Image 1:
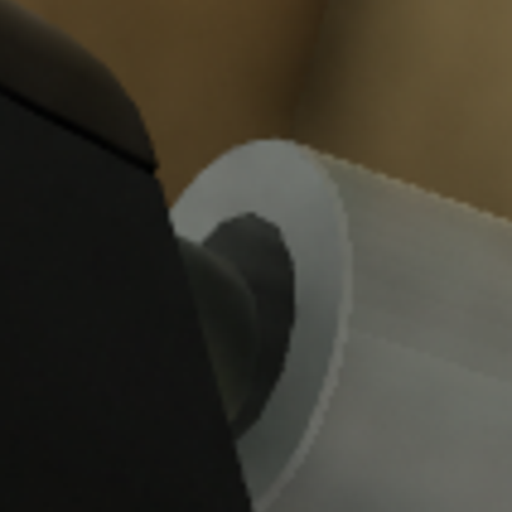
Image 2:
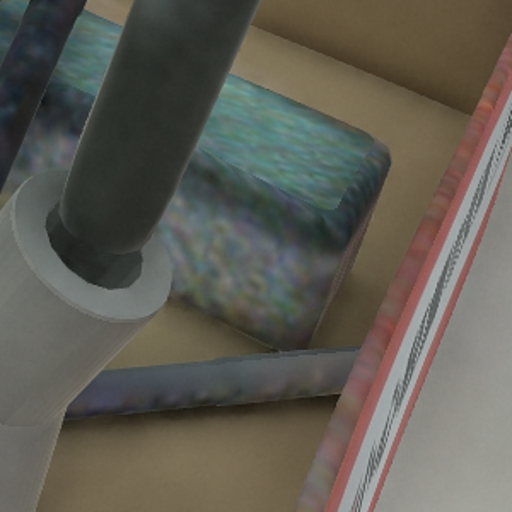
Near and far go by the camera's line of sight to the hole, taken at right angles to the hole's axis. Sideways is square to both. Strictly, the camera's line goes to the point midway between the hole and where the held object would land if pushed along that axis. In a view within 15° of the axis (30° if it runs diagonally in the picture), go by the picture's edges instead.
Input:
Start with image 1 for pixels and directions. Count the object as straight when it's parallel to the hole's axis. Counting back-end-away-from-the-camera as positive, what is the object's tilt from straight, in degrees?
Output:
-15 degrees
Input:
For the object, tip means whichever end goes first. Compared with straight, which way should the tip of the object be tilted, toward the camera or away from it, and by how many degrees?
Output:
Toward the camera, 15°
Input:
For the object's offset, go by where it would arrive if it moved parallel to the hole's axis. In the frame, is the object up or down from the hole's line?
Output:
It's down from the line in the frame.
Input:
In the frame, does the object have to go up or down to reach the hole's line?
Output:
It has to go up in the frame.
